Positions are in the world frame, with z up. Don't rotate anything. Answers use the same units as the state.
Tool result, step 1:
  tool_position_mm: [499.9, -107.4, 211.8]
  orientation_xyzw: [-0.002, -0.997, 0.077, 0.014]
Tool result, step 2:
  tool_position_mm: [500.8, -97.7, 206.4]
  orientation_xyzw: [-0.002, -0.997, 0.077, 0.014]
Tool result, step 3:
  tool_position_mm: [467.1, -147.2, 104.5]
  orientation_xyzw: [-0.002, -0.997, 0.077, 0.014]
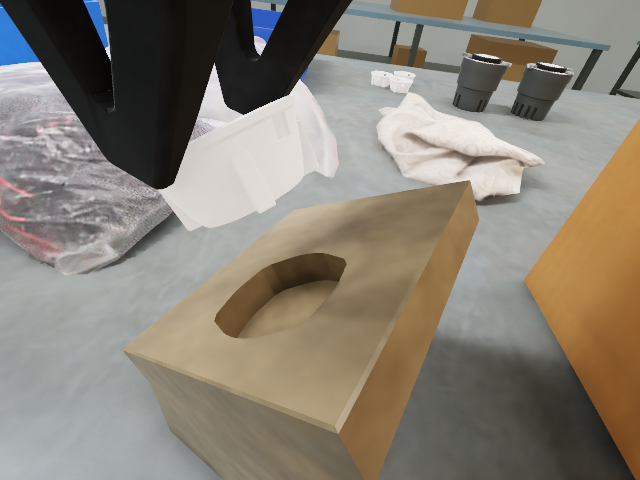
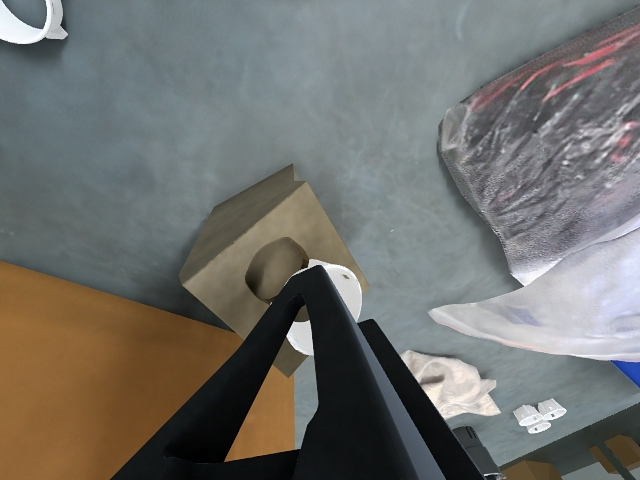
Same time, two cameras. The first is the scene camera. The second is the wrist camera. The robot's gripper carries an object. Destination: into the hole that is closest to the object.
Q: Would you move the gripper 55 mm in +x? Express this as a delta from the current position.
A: [55.0, 0.0, 0.0]
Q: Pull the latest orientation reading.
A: [-0.002, -0.997, 0.077, 0.014]
